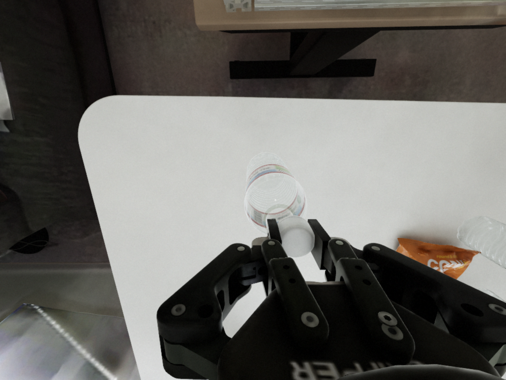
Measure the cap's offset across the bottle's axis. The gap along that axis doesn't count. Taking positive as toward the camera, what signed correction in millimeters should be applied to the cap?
+3 mm

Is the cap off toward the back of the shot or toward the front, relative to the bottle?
Toward the back

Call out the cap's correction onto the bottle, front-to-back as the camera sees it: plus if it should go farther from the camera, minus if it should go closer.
-3 mm

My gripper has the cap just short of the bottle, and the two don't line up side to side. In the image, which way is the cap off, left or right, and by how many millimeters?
Right, 7 mm
